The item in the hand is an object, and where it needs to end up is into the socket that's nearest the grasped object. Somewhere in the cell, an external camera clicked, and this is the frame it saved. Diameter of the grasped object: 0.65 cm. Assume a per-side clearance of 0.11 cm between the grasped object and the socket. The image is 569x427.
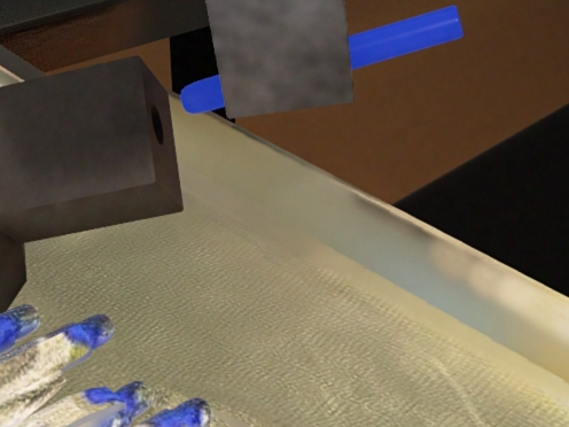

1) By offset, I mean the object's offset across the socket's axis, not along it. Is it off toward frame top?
Yes
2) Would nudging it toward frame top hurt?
Yes
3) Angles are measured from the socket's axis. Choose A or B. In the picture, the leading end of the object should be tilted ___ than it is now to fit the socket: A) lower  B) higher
B
